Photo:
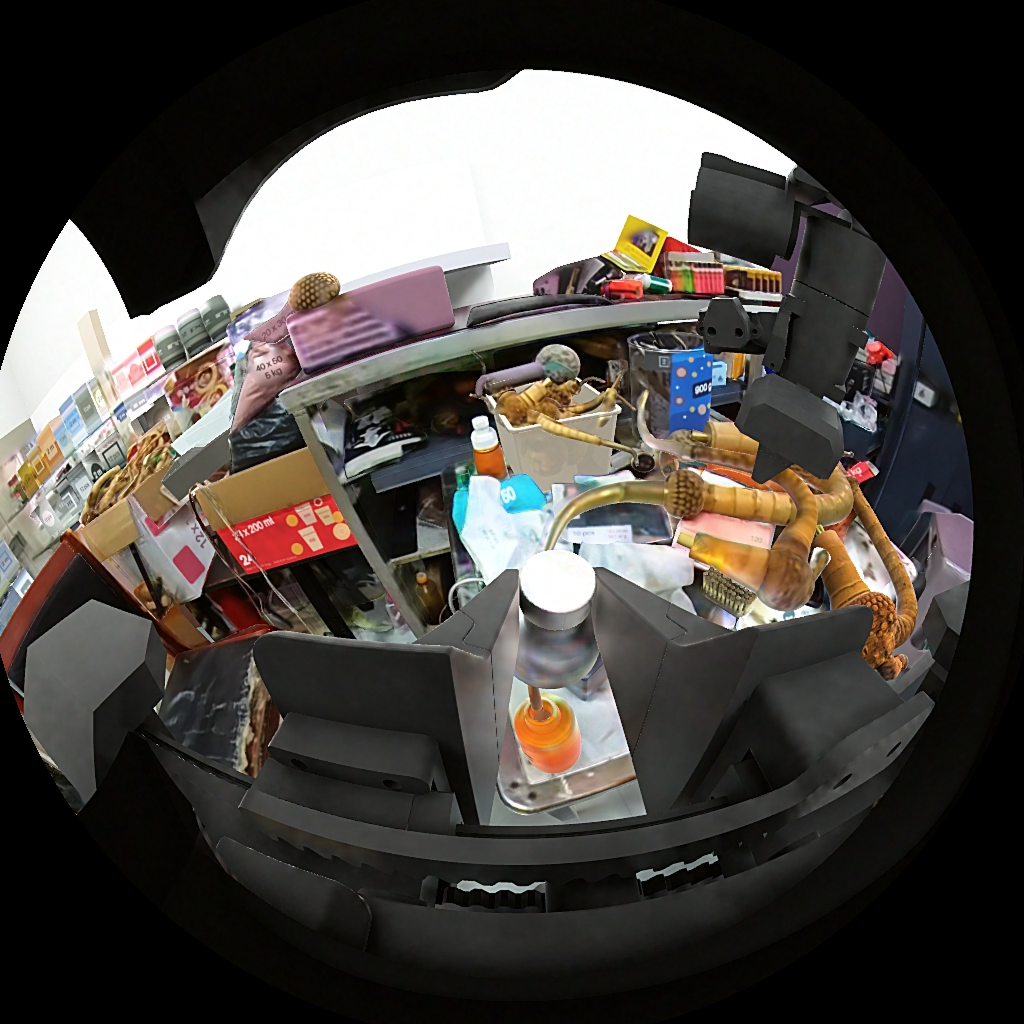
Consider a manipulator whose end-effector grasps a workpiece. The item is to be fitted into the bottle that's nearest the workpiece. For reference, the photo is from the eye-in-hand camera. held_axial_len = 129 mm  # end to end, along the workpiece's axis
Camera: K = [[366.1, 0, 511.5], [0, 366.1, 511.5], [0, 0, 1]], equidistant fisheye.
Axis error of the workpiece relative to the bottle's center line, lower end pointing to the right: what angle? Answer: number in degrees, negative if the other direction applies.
-7.2
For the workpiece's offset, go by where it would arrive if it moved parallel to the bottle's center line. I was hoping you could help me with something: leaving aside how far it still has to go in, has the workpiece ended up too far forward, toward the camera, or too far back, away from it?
forward
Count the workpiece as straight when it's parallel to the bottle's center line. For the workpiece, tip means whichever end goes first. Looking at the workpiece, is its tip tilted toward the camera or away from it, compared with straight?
away
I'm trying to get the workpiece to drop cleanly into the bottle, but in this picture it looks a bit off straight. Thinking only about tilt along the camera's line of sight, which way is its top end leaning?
Toward the camera
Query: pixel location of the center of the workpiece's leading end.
(536, 706)
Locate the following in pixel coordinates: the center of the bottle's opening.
(540, 710)
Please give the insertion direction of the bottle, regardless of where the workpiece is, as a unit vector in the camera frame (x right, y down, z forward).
[0.18, 0.78, 0.60]
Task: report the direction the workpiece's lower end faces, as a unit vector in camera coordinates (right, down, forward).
[0.02, 0.73, 0.68]
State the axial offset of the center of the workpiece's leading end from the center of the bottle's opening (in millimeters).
14.5
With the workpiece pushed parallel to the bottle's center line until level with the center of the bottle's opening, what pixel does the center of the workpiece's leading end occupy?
(539, 714)
